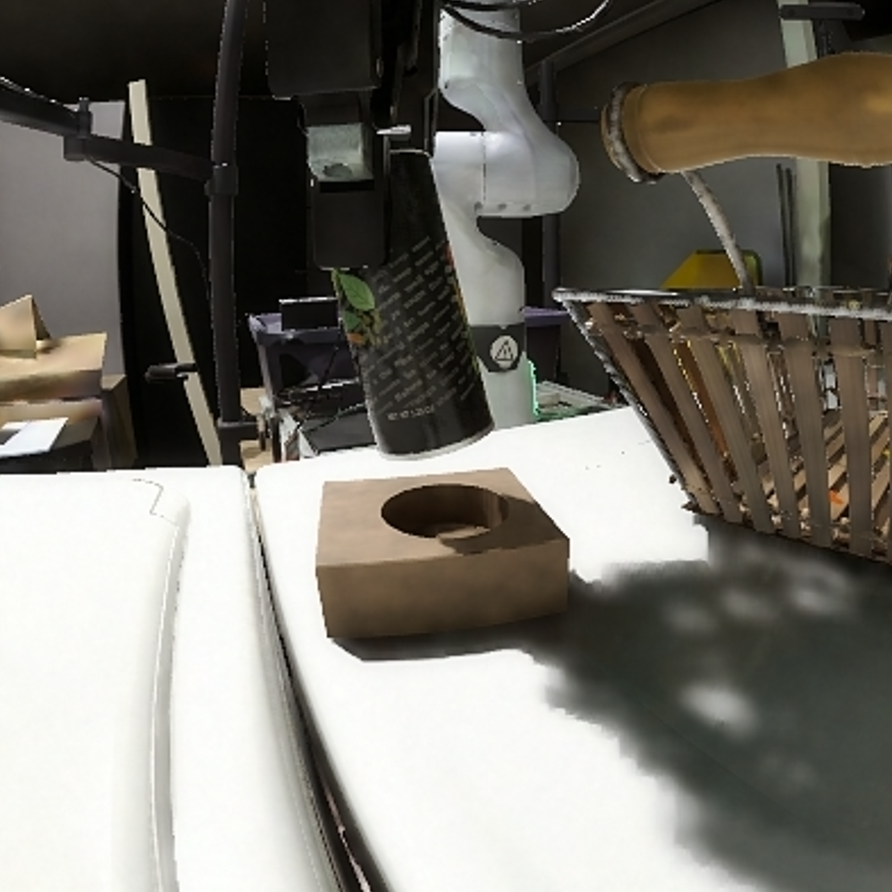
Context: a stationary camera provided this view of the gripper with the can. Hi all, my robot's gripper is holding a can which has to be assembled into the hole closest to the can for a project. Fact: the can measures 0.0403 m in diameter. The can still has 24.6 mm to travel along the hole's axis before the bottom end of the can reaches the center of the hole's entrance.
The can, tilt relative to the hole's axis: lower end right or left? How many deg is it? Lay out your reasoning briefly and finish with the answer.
Lower end at [436, 439]
50 mm back along its center line: [398, 293]
If it were straight, that would be at [432, 288]
The difference has a component of 34.3 px left
At about 3.09 px/mm, that's 34.3 / 3.09 = 11.1 mm
Its top leans asin(11.1 / 50) = 13° that way, so its lower end points right
So: 13 deg right
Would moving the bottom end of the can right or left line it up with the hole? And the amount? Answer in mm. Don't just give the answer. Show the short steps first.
Lower end at [436, 439], hole at [445, 508]
Gap along the axis ≈ 24.6 mm
Pushed straight in, it lands at [439, 505]
Its miss has a component of 6.0 px left
Scale that way ≈ 2.89 px/mm
Offset = 6.0 / 2.89 = 2.1 mm
So: 2.1 mm right
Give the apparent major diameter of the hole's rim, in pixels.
129
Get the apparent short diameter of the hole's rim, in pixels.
54
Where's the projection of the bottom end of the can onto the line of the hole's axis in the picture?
[442, 441]
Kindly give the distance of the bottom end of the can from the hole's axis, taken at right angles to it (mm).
3.4
